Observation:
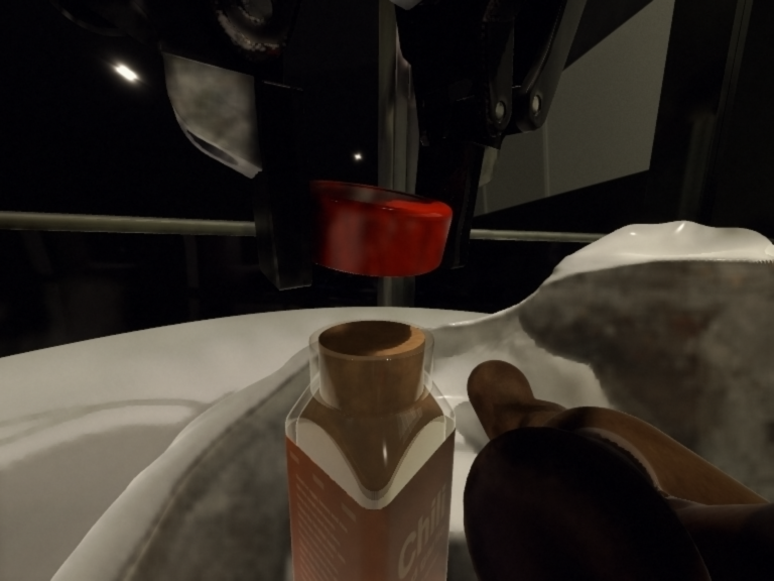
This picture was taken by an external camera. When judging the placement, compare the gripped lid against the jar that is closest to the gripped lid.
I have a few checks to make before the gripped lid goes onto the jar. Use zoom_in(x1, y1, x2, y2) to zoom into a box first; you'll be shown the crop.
zoom_in(200, 130, 500, 430)
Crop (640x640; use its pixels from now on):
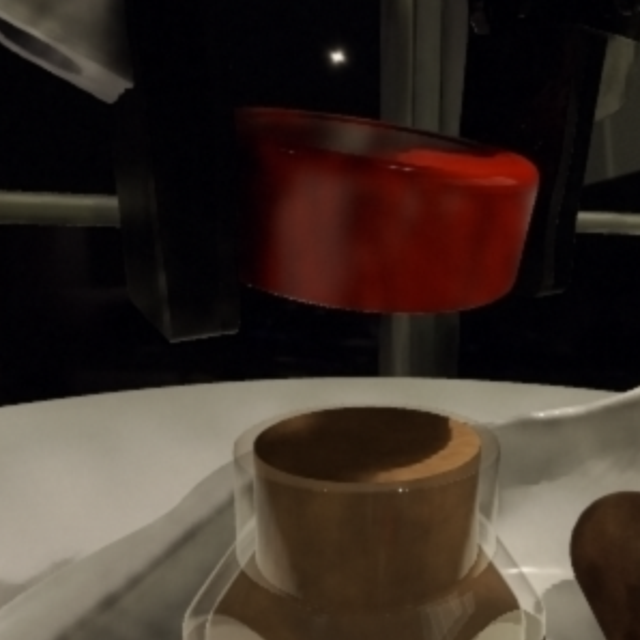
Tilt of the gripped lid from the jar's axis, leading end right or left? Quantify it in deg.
7° left
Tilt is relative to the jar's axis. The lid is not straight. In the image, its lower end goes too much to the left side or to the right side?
left
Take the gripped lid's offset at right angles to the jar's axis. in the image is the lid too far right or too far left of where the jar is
too far left
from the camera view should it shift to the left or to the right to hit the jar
to the right
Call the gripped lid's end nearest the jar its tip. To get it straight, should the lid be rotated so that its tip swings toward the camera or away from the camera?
Toward the camera
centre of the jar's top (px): [368, 435]
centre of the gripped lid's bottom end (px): [359, 248]
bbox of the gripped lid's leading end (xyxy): [191, 206, 514, 315]
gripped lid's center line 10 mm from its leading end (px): [368, 176]
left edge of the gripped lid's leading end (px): [196, 227]
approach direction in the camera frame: [-0.02, 0.99, 0.16]
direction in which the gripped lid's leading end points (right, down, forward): [-0.15, 0.89, 0.44]
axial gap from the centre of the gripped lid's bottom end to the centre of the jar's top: 27 mm
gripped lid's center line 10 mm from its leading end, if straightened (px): [360, 174]
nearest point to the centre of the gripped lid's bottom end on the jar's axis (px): [370, 248]
